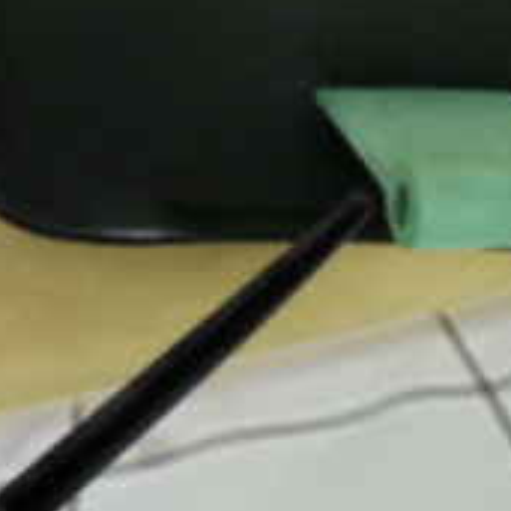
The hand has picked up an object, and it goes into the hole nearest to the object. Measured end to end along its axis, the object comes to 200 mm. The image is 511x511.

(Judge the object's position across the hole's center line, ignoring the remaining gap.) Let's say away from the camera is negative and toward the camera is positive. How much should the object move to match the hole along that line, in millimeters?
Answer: -4.9 mm
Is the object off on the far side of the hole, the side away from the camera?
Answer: No
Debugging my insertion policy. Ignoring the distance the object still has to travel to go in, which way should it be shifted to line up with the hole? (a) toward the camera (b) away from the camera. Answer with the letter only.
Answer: b
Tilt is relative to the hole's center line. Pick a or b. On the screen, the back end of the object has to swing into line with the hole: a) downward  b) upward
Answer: b
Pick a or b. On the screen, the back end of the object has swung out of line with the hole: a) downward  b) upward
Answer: a
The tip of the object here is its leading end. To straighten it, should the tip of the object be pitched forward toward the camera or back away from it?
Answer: The tip should be pitched forward toward the camera.
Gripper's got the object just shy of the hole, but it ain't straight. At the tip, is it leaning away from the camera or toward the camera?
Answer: Away
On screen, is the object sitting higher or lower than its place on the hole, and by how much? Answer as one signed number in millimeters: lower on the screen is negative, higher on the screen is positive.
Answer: +0.8 mm
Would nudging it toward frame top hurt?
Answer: Yes
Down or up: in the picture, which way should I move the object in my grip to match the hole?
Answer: down
